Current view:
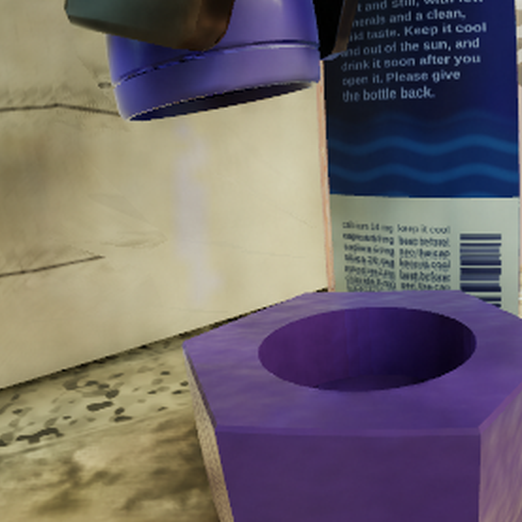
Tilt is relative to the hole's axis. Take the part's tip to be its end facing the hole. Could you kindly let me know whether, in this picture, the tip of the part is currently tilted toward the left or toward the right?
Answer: The tip is tilted toward the right.
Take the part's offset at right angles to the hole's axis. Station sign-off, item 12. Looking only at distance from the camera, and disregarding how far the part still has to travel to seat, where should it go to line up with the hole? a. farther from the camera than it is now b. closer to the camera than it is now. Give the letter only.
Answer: b
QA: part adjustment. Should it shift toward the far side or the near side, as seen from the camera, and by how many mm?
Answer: Near side, 5.3 mm
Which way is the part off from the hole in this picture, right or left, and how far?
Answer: Left, 18.8 mm
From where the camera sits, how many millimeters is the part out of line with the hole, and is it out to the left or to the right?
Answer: 18.8 mm, to the left
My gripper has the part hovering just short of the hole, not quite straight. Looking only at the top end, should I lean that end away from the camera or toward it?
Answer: Toward the camera.
